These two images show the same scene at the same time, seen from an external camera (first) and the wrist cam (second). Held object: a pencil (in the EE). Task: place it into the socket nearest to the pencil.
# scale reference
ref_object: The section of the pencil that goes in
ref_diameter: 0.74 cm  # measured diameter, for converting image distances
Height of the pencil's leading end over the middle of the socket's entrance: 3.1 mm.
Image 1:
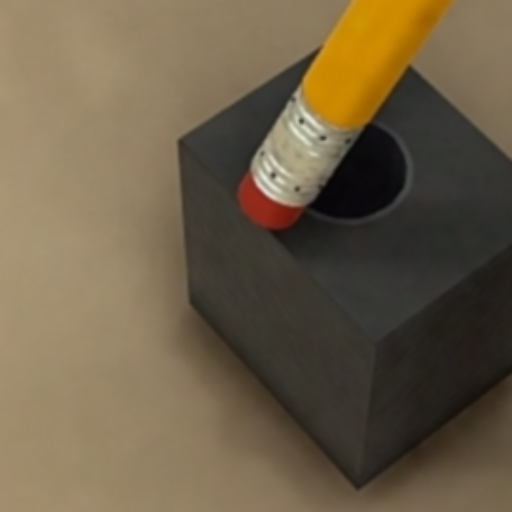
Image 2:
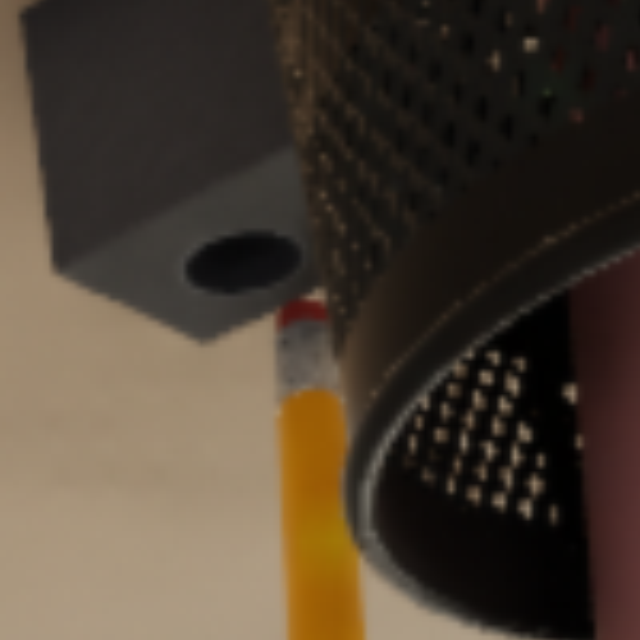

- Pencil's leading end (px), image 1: (266, 205)
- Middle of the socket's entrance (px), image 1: (346, 167)
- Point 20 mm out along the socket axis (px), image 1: (355, 48)
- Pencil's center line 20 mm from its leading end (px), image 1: (351, 76)
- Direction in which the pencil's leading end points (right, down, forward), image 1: [-0.39, 0.58, 0.72]
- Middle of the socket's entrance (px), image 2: (243, 263)
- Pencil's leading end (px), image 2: (306, 319)
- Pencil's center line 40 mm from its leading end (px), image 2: (321, 566)
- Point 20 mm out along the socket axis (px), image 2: (270, 425)
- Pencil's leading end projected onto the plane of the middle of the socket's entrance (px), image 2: (301, 295)
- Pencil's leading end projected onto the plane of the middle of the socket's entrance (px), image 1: (266, 221)
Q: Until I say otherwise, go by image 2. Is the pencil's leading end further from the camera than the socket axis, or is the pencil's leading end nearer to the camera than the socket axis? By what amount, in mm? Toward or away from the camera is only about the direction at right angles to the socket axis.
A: Further, 9 mm
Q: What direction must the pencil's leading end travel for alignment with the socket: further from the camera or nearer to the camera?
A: Nearer
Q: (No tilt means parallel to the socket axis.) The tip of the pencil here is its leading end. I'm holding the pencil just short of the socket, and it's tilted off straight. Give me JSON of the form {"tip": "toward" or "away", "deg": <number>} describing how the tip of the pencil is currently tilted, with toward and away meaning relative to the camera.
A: {"tip": "away", "deg": 24}
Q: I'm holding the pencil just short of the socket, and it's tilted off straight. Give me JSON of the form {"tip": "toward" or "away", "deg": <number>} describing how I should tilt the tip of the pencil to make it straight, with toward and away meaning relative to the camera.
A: {"tip": "toward", "deg": 24}
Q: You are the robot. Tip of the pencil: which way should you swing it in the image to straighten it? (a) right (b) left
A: b
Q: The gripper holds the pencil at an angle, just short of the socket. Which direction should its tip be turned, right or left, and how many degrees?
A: Left, 4 degrees
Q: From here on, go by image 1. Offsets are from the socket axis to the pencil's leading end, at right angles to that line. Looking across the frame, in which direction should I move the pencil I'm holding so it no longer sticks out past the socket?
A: To the right.
